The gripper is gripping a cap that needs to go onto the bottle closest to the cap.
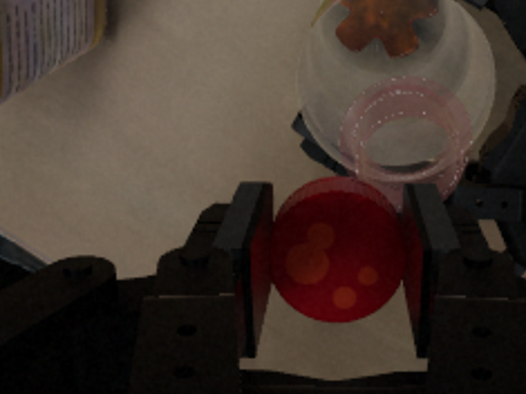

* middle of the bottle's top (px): (409, 163)
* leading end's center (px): (337, 239)
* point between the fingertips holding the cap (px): (338, 236)
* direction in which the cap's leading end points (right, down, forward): [-0.05, -0.09, 0.99]
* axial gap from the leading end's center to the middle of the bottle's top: 0.0065 m
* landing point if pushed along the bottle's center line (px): (337, 227)
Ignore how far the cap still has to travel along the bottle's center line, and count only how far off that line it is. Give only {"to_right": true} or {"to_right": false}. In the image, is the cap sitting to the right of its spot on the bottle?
{"to_right": false}
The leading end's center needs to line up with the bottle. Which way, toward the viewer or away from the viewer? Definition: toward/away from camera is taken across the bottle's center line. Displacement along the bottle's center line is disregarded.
toward
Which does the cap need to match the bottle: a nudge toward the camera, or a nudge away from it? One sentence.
It needs a nudge toward the camera.
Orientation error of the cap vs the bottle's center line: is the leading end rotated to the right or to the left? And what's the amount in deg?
2° left
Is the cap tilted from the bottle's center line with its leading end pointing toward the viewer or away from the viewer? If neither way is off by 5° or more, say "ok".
away
